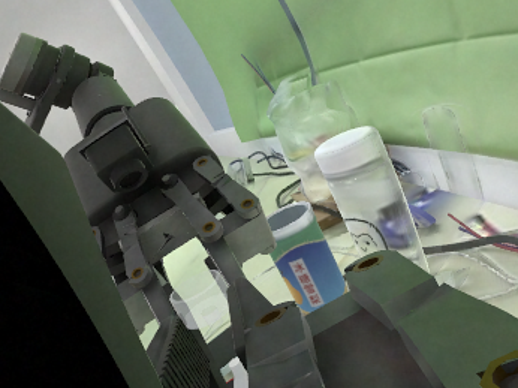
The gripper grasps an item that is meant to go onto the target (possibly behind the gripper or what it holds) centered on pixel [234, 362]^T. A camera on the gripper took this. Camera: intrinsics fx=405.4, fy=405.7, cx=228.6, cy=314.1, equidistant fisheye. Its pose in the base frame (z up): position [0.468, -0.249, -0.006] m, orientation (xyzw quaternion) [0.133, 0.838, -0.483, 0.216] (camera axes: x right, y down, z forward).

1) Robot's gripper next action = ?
Swing the item's top 3 degrees left, pivoting on its lower end. Shift the item 2.5 mm left and 6.2 mm towards the camera. Then push it straight on.

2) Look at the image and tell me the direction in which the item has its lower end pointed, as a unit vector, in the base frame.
[0.06, 0.00, -1.00]

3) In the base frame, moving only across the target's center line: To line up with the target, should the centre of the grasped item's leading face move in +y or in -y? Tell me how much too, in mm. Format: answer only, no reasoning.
+y, 6.7 mm

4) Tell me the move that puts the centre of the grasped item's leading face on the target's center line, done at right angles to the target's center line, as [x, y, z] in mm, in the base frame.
[0.5, 6.7, 0.0]
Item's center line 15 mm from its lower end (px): (196, 290)
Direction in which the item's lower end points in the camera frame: [0.43, 0.78, 0.46]
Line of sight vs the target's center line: 58 degrees
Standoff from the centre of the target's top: 13.4 mm
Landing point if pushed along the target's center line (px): (234, 351)
